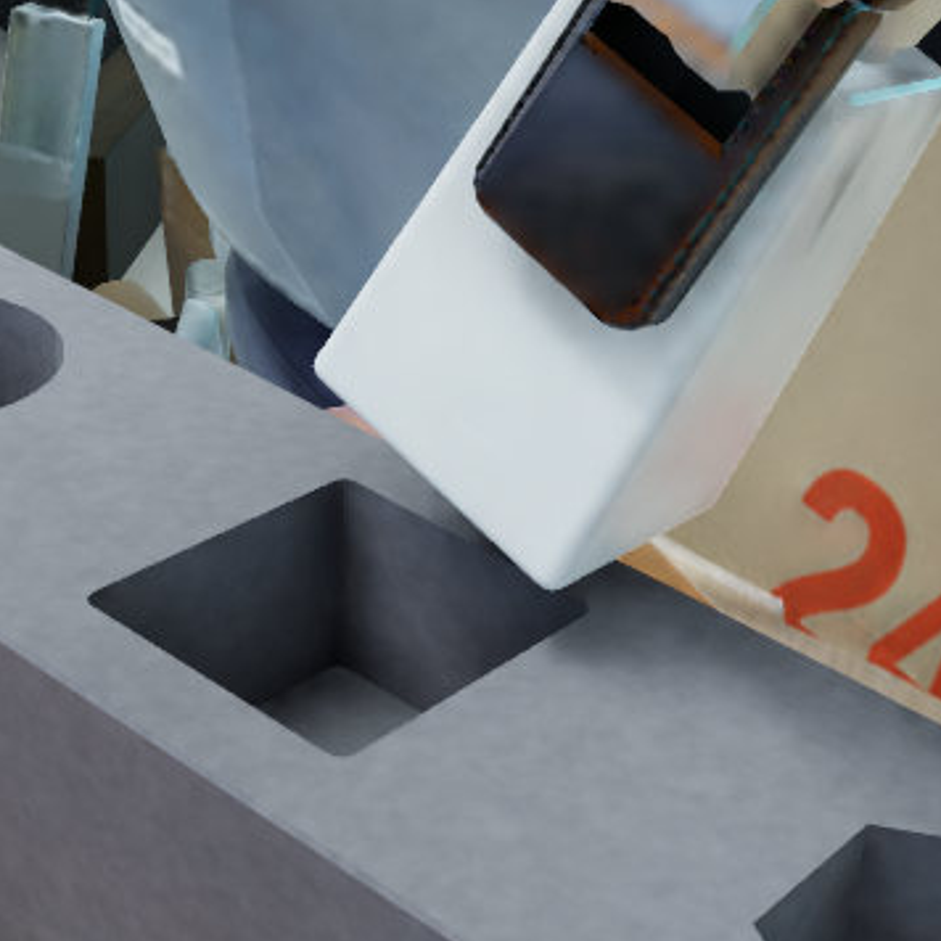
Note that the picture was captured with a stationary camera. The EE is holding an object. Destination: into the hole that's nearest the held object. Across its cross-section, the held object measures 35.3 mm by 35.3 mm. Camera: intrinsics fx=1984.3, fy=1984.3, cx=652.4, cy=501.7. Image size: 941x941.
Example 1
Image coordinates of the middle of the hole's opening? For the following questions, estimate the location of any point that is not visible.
(343, 603)

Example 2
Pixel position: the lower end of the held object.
(518, 443)

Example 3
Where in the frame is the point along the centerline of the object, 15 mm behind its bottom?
(585, 338)

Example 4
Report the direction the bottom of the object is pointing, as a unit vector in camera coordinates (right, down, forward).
[-0.49, 0.71, 0.50]

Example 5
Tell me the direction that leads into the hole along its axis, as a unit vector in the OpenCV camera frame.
[-0.11, 0.86, 0.50]

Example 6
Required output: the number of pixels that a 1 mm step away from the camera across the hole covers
5.4

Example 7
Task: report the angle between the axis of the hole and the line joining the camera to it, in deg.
56.4°

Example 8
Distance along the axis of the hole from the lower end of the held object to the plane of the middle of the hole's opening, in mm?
12.0 mm

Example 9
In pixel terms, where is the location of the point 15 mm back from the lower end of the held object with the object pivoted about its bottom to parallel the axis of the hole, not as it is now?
(529, 317)

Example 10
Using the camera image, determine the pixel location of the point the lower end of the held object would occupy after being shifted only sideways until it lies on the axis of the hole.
(346, 503)

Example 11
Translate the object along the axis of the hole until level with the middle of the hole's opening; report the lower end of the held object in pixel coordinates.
(510, 538)

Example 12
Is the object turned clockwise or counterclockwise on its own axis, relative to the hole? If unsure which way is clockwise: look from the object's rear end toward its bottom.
counterclockwise

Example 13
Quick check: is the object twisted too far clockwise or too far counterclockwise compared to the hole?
counterclockwise

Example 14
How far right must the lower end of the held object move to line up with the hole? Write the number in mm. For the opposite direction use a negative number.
-17.3

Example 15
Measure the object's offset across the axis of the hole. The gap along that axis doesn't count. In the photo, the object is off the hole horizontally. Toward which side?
The right side

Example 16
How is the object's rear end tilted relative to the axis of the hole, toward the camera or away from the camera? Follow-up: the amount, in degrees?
toward, 6.2°

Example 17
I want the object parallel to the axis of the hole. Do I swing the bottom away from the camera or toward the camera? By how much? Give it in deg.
toward, 6.2°

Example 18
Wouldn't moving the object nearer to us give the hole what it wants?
Yes

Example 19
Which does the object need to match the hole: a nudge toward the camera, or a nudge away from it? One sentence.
It needs a nudge toward the camera.

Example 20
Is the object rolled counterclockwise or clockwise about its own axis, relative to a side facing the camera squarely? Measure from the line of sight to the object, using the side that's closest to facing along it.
clockwise

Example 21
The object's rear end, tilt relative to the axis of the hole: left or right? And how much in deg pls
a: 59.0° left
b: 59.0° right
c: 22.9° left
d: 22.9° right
d

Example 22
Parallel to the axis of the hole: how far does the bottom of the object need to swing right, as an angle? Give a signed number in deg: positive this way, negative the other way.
22.9

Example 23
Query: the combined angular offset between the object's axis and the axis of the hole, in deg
23.7°
